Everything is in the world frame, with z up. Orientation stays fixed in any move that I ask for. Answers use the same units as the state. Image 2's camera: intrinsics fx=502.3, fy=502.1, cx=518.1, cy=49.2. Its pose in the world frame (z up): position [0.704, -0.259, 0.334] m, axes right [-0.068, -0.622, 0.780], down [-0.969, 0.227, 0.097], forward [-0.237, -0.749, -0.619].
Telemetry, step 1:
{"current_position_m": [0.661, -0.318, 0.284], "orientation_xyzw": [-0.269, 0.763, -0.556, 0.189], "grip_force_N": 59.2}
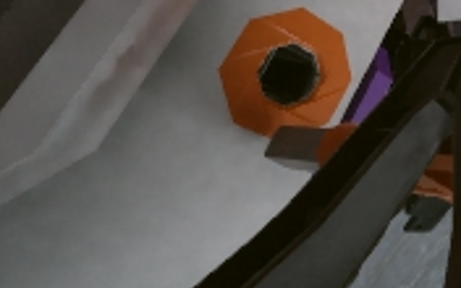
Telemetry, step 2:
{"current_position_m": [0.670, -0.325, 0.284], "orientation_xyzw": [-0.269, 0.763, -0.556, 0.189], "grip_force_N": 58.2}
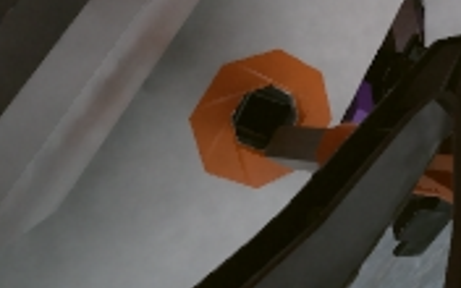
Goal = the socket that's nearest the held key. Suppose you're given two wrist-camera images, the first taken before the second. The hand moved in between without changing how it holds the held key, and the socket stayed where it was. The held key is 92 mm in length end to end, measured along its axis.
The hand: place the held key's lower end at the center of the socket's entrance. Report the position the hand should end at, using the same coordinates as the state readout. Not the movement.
[0.676, -0.326, 0.279]

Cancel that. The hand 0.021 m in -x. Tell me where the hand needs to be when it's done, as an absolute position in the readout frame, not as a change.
[0.649, -0.325, 0.284]
